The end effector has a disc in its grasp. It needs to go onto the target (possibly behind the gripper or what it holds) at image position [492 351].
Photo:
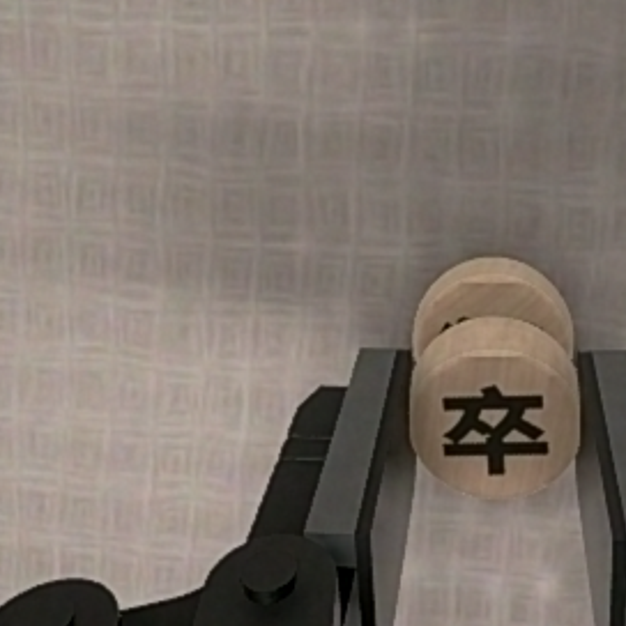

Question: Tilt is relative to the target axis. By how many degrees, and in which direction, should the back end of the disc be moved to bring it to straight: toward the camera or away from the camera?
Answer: 8°, toward the camera
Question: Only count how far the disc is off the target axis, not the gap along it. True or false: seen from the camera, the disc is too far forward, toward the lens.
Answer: False
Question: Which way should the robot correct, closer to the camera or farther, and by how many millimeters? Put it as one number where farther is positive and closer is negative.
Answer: -3.2 mm
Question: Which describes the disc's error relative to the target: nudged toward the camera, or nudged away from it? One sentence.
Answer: It's nudged away from the camera.
